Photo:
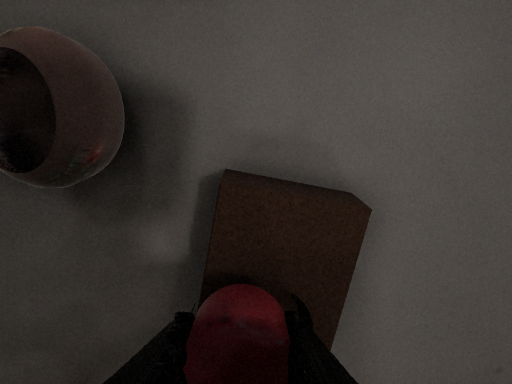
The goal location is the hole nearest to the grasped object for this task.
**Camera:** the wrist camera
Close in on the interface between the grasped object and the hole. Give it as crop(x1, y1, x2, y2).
crop(110, 104, 390, 384)
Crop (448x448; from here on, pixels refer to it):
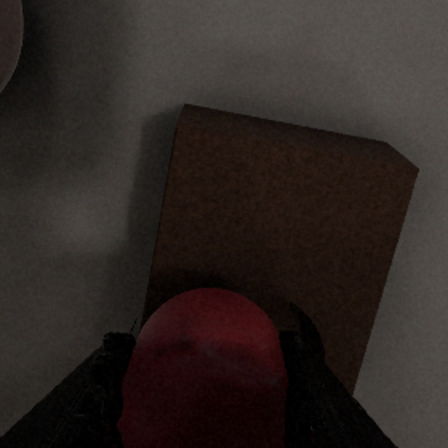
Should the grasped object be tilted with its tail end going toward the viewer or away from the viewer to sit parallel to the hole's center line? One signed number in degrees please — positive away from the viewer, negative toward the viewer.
+1
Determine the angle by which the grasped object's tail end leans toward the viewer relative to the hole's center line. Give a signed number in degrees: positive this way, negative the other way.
+1
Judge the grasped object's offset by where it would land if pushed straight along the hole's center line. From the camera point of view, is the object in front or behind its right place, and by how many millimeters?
In front, 7.5 mm
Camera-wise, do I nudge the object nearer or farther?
farther
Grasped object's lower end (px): [206, 374]
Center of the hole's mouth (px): [251, 372]
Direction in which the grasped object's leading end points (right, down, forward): [0.00, -0.23, 0.97]
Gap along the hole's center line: 10.0 mm
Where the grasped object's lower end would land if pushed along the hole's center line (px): [208, 340]
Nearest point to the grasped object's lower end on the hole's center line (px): [253, 408]
